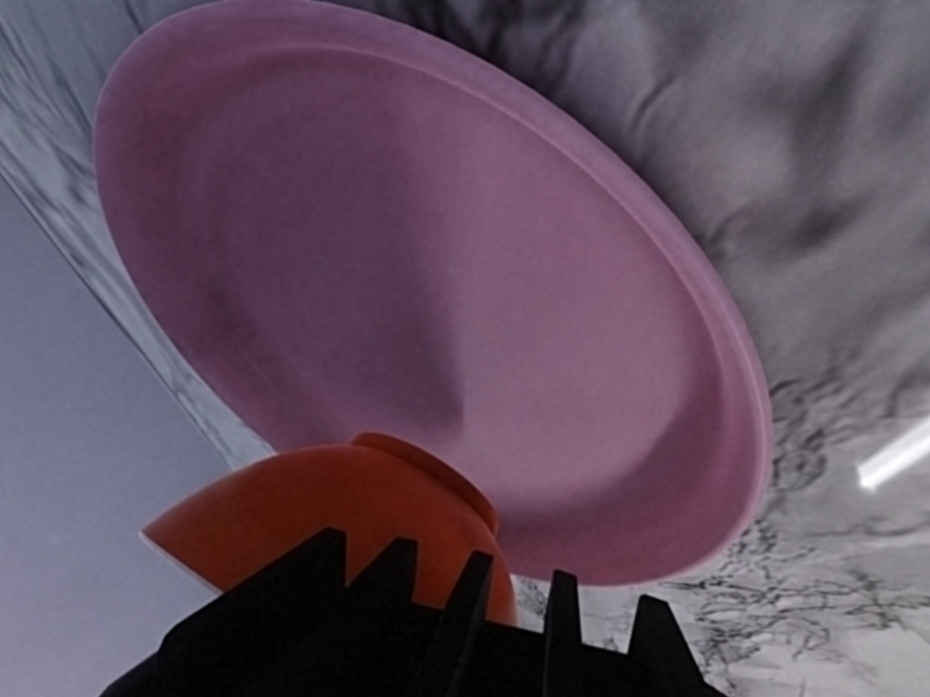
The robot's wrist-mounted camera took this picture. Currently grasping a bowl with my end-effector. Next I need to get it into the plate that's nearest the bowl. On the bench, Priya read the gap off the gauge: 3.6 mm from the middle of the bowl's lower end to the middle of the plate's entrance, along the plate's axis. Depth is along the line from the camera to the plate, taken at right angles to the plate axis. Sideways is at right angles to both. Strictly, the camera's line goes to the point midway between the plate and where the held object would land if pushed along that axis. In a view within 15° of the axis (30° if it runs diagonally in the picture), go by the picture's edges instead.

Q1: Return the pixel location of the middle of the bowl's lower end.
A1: (421, 487)
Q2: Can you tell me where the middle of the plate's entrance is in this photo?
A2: (382, 416)
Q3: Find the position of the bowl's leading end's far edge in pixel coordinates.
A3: (404, 505)
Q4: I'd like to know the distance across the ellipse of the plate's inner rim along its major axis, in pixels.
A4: 753 px
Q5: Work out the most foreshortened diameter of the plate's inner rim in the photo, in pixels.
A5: 409 px
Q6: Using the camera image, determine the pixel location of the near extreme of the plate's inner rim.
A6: (518, 113)
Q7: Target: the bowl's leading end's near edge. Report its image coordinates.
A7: (445, 462)
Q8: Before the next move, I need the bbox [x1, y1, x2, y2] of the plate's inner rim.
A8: [101, 32, 753, 585]
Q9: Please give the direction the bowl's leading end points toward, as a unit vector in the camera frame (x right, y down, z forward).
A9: [0.47, -0.71, 0.53]
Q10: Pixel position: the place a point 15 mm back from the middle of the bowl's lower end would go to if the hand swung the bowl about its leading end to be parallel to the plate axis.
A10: (400, 524)
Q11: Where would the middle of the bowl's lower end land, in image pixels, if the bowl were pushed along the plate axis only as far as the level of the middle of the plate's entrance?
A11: (426, 479)
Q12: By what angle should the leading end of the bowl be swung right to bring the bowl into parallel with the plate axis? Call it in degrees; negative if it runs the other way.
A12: -1
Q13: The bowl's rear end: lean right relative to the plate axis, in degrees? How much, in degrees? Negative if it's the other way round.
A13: -1
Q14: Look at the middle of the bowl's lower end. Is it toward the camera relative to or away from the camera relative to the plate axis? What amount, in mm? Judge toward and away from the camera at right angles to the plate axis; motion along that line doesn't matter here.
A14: away, 22.6 mm
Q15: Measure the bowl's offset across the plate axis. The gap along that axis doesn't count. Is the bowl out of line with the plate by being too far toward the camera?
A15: No
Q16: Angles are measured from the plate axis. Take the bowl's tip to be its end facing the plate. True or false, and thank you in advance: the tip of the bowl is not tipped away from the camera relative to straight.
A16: True
